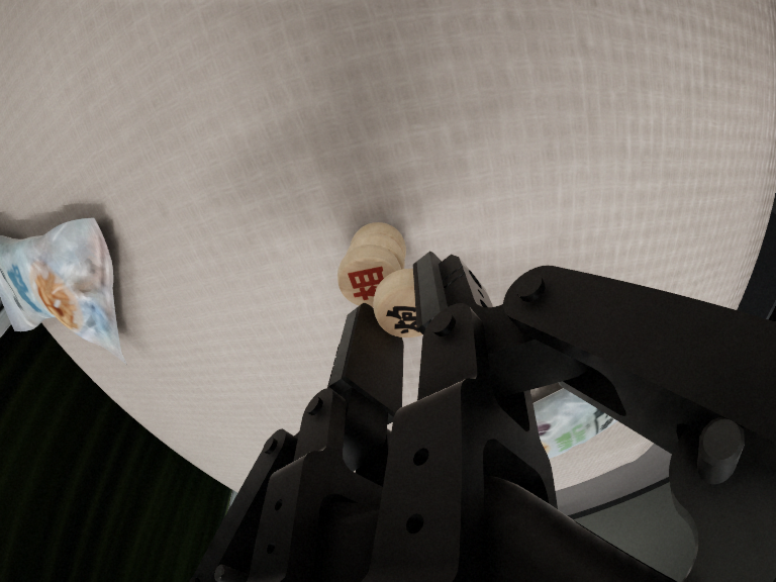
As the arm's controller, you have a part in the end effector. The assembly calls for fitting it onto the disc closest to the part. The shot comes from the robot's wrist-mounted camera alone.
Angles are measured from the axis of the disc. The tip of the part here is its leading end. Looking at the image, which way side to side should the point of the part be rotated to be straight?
Right

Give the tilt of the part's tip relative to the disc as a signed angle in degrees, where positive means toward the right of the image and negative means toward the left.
-4°
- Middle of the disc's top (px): [369, 285]
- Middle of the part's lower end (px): [407, 294]
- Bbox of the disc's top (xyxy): [337, 258, 400, 309]
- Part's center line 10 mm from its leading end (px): [411, 313]
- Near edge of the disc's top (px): [368, 258]
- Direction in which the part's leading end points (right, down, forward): [-0.07, -0.61, 0.79]
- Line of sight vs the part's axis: 39°
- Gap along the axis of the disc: 6.3 mm
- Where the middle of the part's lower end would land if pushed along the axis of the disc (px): [407, 283]
